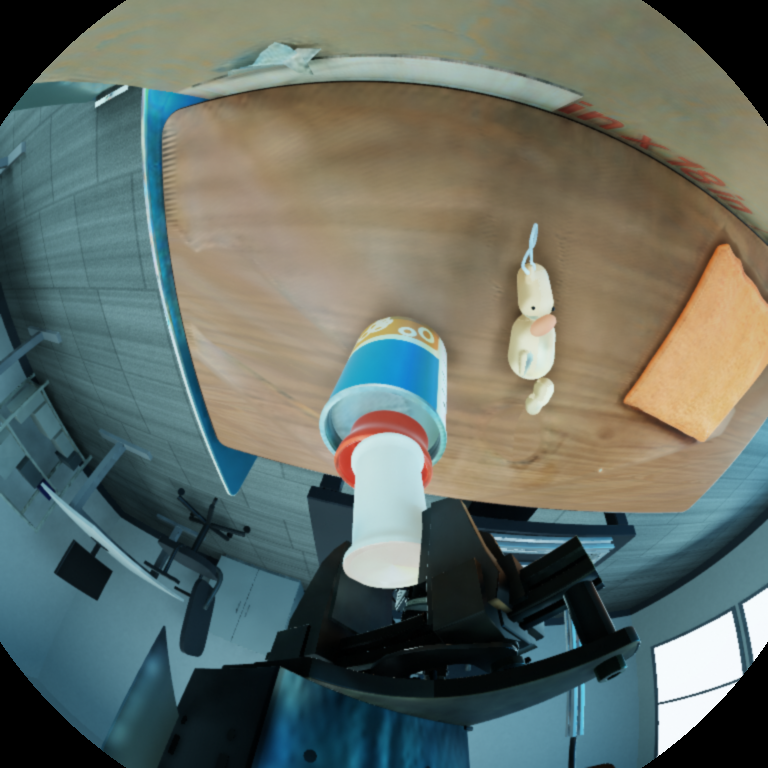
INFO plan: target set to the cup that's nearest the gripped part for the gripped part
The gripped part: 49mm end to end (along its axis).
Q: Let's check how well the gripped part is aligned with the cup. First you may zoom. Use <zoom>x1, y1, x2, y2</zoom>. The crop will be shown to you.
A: <zoom>190, 250, 540, 600</zoom>
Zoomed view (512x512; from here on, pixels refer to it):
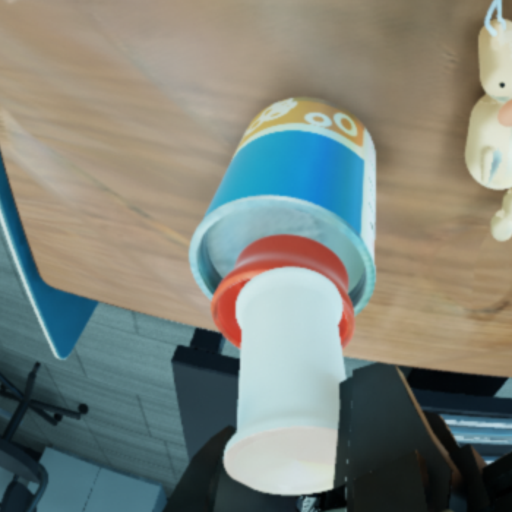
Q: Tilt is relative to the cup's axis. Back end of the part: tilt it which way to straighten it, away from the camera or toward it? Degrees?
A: Away from the camera, 9.4°
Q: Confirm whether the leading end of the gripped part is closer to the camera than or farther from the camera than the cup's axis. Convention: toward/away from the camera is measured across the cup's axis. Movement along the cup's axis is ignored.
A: closer
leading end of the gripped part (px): [288, 308]
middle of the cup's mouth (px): [281, 324]
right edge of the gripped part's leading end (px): [340, 312]
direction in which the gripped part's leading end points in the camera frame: [-0.02, -0.47, 0.88]
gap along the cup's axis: 10 mm
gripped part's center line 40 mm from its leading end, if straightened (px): [260, 439]
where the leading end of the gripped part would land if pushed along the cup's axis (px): [294, 281]
